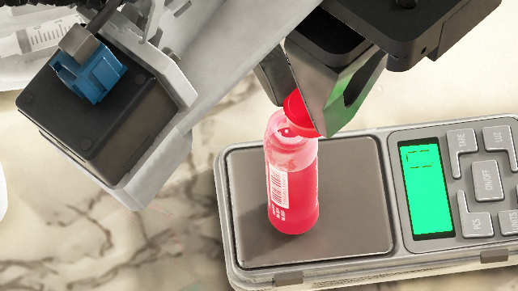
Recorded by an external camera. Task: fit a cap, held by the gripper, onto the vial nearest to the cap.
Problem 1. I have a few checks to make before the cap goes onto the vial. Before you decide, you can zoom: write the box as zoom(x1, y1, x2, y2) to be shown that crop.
zoom(250, 40, 390, 180)
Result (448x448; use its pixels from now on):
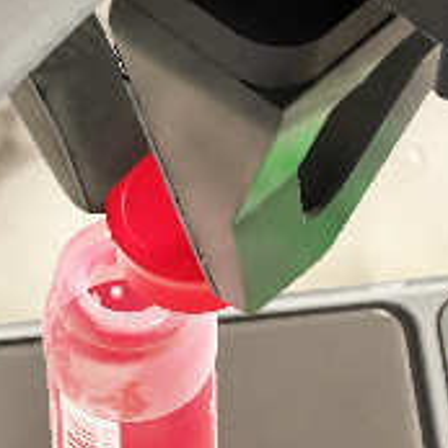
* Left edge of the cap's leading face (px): (116, 252)
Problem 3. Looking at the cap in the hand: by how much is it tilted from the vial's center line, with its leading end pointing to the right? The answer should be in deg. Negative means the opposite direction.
-1
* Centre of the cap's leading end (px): (193, 250)
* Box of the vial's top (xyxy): [54, 211, 201, 335]
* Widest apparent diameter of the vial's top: 148 px
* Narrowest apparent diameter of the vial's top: 123 px
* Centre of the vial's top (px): (127, 272)
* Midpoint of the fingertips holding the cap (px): (193, 225)
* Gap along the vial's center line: 10 mm
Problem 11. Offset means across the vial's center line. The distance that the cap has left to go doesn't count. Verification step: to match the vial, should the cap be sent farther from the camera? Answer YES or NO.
YES
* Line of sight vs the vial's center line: 32°
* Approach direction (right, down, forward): [0.04, 0.52, 0.85]
